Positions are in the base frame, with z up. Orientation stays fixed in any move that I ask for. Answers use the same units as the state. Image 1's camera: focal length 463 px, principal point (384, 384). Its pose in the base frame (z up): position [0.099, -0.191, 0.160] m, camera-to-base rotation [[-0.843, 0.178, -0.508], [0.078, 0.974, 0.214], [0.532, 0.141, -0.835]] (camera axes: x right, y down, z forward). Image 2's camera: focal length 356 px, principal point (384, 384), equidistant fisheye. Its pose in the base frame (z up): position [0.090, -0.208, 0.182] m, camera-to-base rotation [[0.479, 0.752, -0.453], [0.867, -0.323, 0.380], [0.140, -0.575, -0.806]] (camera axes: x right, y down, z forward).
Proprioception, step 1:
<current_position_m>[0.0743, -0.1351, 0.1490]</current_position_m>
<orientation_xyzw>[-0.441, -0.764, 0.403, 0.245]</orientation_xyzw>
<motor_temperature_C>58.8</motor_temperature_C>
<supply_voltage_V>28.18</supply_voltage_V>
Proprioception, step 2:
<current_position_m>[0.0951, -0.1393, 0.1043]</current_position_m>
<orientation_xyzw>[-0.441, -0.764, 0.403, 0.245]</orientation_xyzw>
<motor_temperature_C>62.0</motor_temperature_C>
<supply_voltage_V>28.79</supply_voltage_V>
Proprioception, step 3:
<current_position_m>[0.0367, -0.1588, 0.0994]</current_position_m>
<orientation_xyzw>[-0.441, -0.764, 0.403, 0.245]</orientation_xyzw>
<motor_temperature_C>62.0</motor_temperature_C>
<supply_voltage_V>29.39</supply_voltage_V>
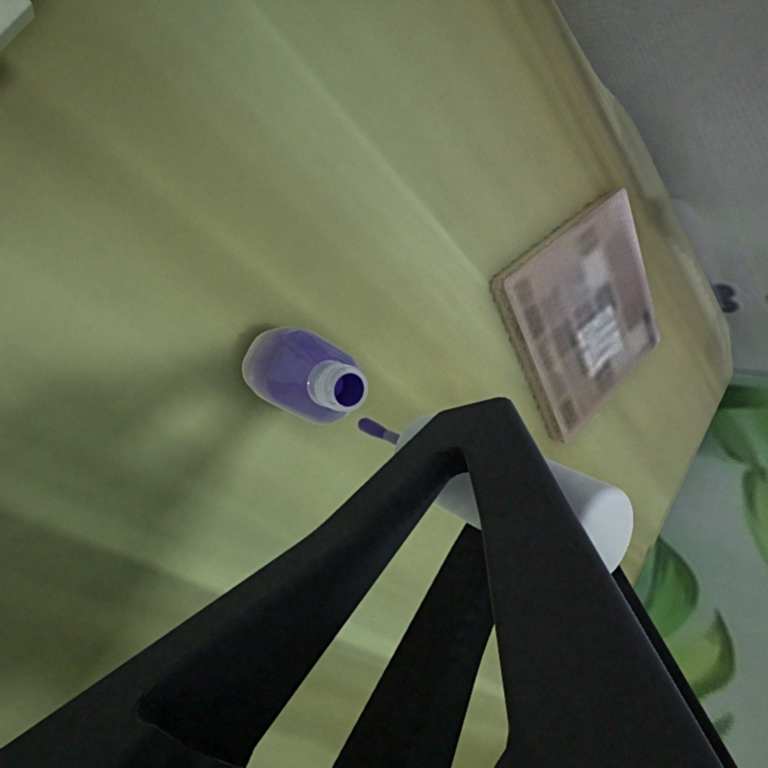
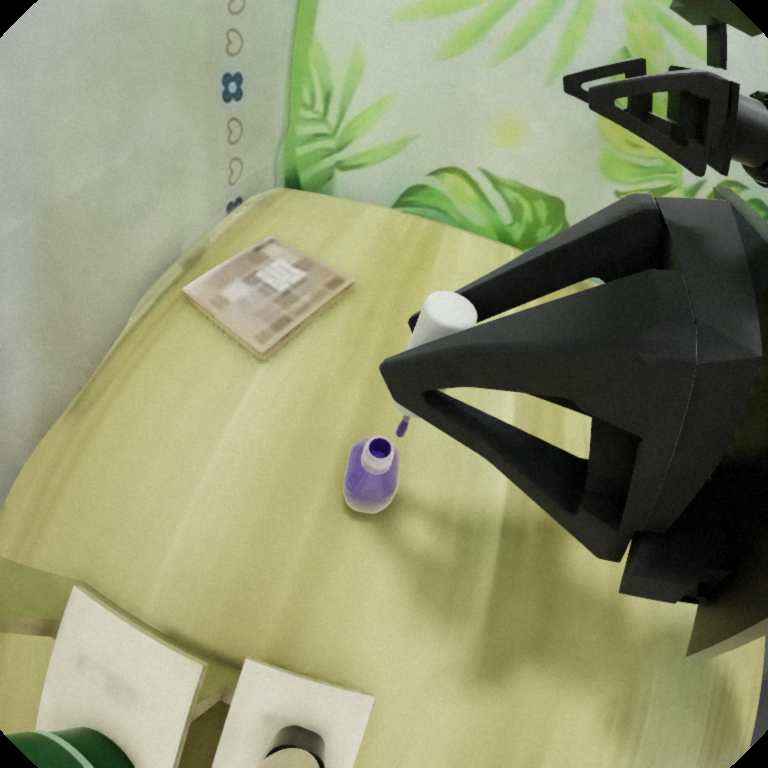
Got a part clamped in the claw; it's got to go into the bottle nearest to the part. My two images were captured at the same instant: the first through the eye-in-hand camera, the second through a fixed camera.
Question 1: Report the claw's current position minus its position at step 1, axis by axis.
[-0.0376, -0.0237, -0.0496]
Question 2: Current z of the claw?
0.0994 m
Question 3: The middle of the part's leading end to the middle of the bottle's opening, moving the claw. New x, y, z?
[0.0364, -0.1668, 0.0934]
